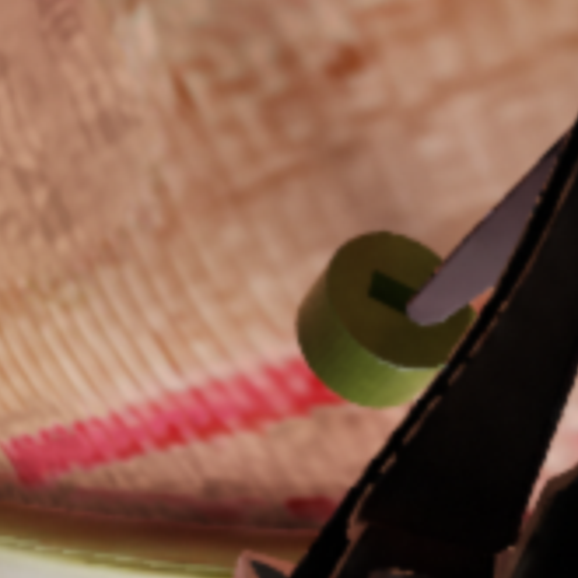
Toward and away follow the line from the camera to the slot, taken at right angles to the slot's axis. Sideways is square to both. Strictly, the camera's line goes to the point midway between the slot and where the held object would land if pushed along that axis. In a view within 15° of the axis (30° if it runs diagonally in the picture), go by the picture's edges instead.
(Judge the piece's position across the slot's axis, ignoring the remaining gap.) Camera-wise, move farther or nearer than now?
Farther
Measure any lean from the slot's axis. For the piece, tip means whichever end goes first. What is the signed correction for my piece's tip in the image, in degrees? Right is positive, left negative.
5°
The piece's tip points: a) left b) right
a
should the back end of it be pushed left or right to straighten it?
left
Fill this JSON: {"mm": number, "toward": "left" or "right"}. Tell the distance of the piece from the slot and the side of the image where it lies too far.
{"mm": 4.1, "toward": "right"}
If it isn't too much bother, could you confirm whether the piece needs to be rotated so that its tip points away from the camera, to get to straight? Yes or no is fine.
No
